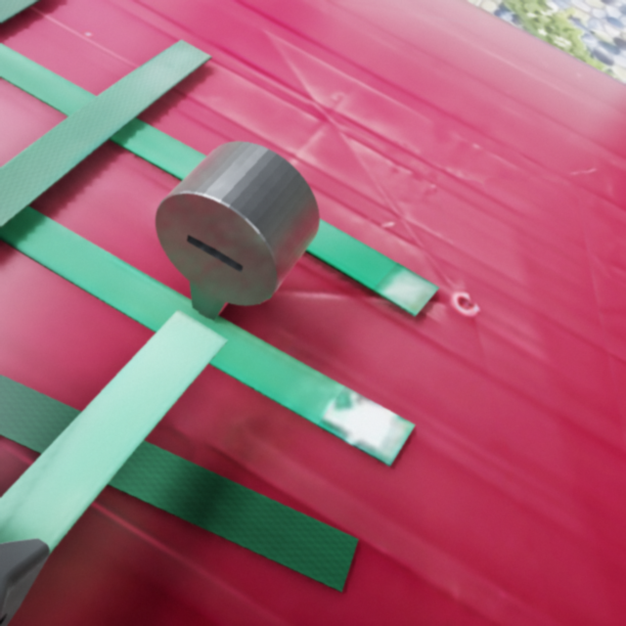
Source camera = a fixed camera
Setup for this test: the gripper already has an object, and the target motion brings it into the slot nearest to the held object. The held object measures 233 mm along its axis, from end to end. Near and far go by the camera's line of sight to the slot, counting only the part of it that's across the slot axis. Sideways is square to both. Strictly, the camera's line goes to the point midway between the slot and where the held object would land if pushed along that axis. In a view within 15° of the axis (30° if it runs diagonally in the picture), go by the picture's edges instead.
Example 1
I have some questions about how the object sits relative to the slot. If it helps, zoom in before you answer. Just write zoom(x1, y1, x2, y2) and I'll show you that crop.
zoom(60, 190, 440, 570)
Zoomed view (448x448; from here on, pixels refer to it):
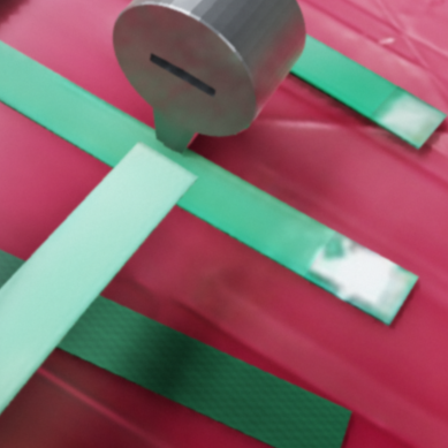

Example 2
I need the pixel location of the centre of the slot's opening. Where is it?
[182, 74]

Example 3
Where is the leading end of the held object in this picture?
[168, 159]

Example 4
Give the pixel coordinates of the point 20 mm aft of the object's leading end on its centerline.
[116, 218]

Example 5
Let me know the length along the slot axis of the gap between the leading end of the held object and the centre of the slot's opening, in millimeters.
21.8 mm

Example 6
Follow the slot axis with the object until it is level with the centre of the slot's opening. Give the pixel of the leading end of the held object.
[216, 99]

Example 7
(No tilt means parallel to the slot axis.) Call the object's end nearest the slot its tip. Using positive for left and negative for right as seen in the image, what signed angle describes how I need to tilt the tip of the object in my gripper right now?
3°

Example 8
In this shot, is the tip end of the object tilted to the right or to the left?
It's tilted to the right.

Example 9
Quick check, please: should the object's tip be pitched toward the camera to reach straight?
Yes

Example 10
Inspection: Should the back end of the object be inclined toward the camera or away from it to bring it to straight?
The back end should be inclined 4° away from the camera.
